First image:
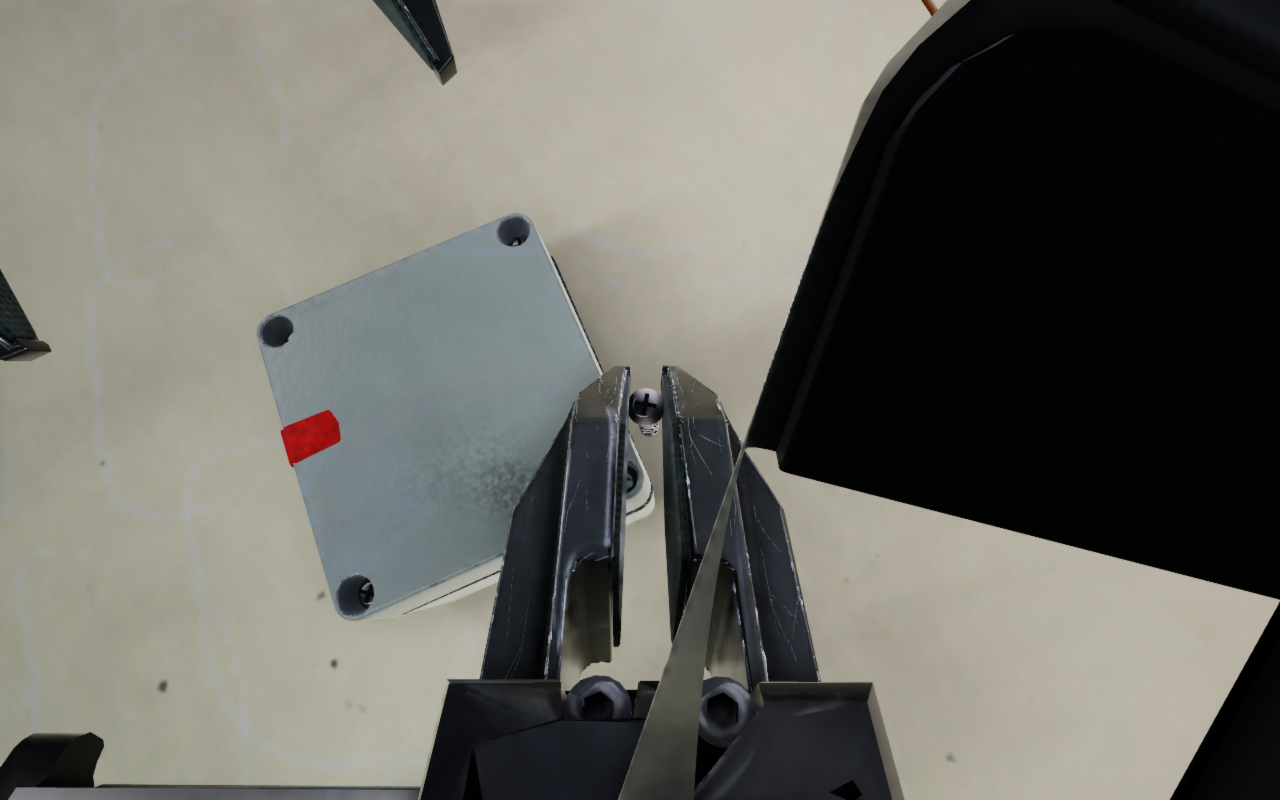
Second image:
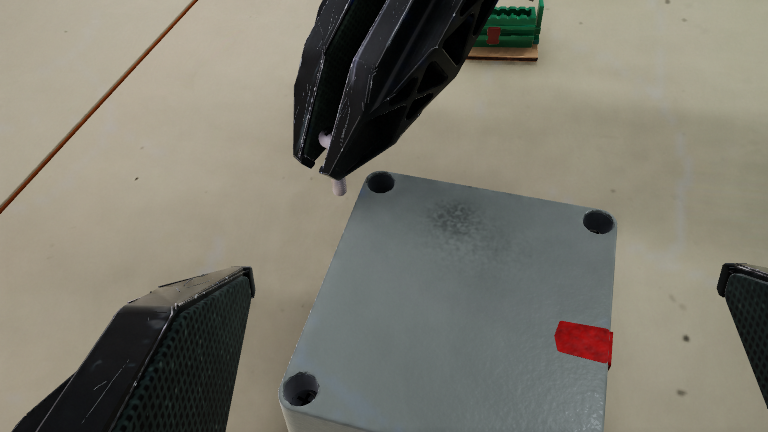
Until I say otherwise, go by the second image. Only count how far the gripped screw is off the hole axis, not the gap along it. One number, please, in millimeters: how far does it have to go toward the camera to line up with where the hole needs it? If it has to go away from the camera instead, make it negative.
-2.6 mm
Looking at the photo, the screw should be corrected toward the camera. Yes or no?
No
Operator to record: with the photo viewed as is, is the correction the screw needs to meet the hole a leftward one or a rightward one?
Rightward
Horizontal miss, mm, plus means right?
-12.4 mm
